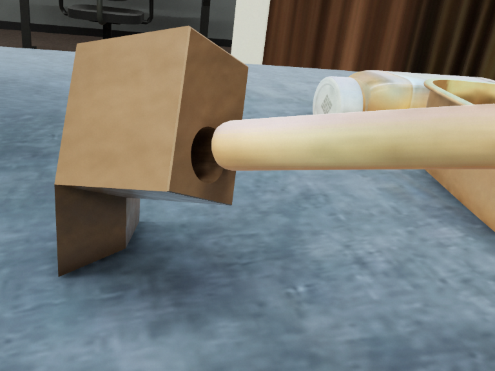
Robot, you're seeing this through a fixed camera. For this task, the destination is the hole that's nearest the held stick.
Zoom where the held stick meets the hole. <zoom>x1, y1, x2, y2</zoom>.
<zoom>180, 10, 450, 280</zoom>
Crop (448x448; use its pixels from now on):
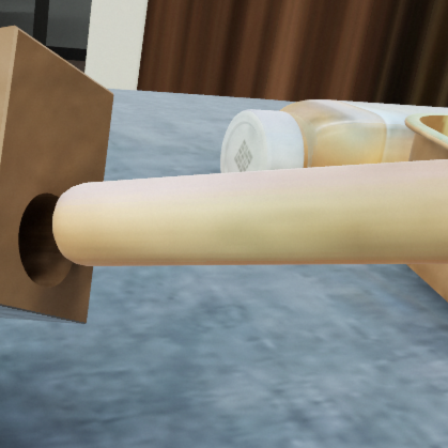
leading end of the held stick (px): [66, 225]
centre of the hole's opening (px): [48, 240]
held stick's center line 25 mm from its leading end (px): [188, 221]
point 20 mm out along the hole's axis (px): [143, 241]
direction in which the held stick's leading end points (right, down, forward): [-0.85, -0.02, 0.52]
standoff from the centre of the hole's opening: 2 mm
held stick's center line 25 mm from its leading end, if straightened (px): [188, 225]
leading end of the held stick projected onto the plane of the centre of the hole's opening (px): [60, 225]

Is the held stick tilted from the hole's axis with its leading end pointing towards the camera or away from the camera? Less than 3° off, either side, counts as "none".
none

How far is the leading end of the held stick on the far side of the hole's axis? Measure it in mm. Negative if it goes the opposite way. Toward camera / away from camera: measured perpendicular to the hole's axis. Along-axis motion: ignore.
+4

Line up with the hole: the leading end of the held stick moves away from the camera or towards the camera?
towards

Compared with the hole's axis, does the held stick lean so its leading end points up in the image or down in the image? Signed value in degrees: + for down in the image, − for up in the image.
+1.5
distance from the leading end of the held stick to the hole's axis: 5 mm
